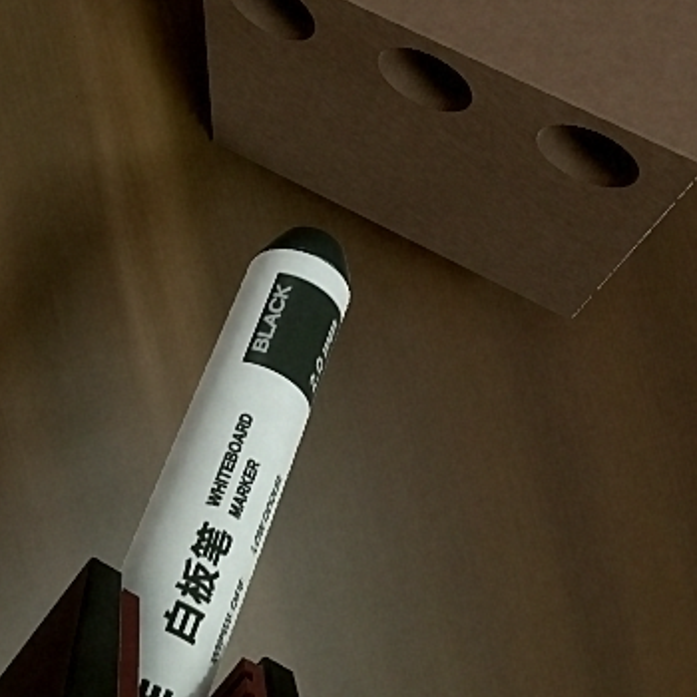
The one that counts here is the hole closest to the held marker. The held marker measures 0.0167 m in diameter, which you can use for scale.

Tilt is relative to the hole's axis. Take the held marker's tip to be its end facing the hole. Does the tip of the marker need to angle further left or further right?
Further right
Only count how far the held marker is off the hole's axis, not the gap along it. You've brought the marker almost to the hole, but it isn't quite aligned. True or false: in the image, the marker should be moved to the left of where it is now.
False
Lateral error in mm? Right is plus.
-2.4 mm
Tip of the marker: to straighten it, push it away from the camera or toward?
Toward
